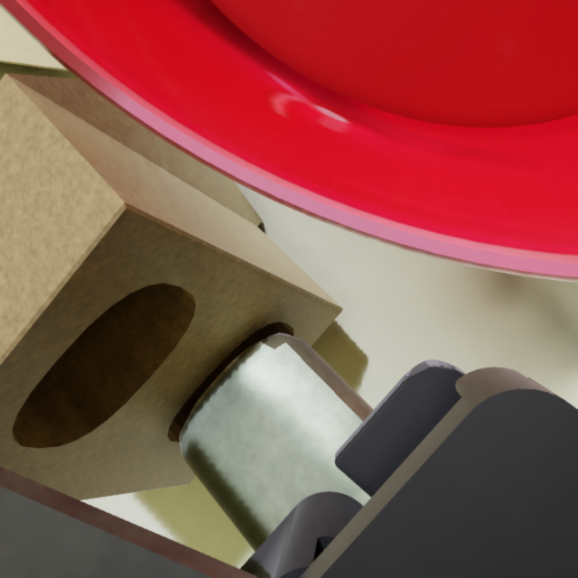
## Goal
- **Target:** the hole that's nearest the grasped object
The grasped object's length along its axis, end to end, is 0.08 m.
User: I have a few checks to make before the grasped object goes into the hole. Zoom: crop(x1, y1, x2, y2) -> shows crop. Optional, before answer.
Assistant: crop(110, 210, 410, 510)
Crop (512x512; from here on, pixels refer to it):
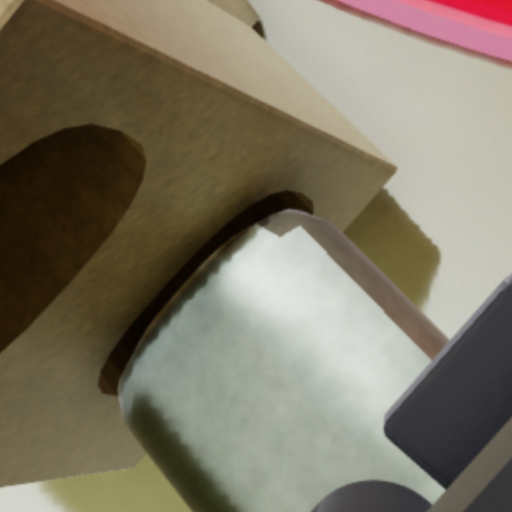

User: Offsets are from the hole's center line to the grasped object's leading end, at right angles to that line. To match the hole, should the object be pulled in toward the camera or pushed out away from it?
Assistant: Pushed out

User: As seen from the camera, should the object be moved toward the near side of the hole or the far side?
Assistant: far

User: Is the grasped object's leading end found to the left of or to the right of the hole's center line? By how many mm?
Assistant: Left, 0.2 mm

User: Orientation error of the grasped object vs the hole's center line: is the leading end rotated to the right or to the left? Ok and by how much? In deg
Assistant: Left, 1°

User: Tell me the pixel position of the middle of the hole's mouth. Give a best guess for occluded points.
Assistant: (209, 296)

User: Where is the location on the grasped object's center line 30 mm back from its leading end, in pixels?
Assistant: (326, 430)

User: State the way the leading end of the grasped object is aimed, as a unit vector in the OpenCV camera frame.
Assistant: [-0.65, -0.63, 0.43]

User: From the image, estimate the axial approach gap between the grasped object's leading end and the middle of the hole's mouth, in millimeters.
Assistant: 1.1 mm

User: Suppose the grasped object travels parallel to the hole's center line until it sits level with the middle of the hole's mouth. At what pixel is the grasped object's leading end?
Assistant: (201, 289)

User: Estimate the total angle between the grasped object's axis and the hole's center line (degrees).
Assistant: 1°
